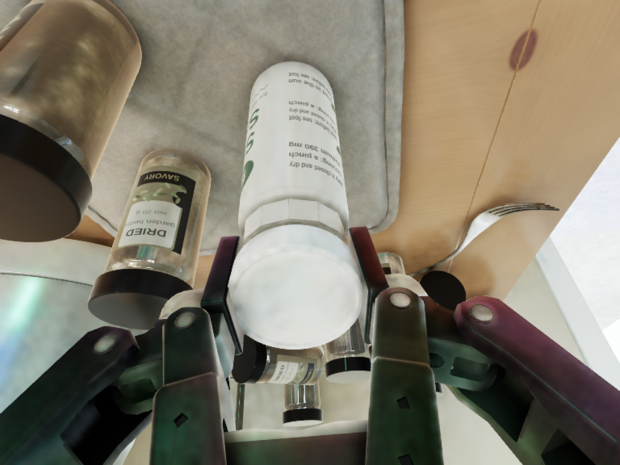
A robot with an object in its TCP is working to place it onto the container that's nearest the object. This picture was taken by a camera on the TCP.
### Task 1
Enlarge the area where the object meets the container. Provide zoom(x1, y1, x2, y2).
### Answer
zoom(190, 160, 410, 380)
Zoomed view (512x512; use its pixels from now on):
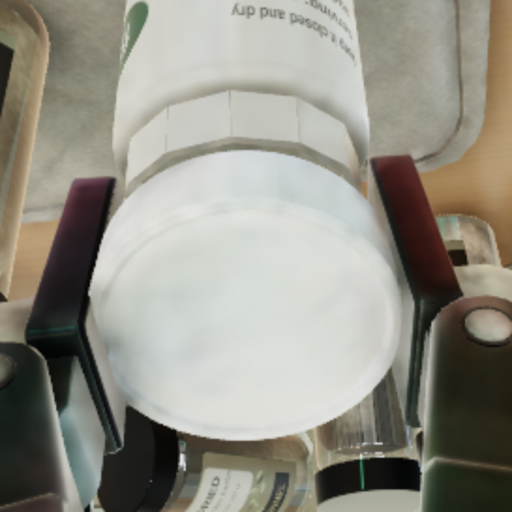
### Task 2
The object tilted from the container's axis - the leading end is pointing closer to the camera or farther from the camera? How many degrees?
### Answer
farther, 23°
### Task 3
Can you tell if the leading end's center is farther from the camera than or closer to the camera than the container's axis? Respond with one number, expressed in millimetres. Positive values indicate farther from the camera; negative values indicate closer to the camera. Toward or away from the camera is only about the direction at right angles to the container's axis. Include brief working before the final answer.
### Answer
Leading end at (246,275), container at (242,210)
Gap along the axis ≈ 10.9 mm
Pushed straight on, it lands at (244,211)
Its miss has a component of 1.5 px farther from the camera
Scale that way ≈ 3.61 px/mm
Offset = 1.5 / 3.61 = 0.4 mm
Answer: 0.4
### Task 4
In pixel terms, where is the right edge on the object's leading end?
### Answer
(391,271)
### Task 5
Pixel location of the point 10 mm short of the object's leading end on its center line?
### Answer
(247,322)
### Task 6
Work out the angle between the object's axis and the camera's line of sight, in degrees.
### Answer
38°
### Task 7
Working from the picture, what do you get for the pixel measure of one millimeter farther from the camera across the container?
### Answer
3.6
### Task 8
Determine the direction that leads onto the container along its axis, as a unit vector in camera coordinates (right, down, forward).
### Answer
[-0.05, -0.81, 0.58]
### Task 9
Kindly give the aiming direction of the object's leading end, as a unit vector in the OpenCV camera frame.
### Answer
[-0.05, -0.51, 0.86]
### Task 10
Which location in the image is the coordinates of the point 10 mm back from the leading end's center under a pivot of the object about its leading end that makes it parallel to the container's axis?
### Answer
(248,341)
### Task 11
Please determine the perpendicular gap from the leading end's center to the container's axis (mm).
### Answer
0.5 mm
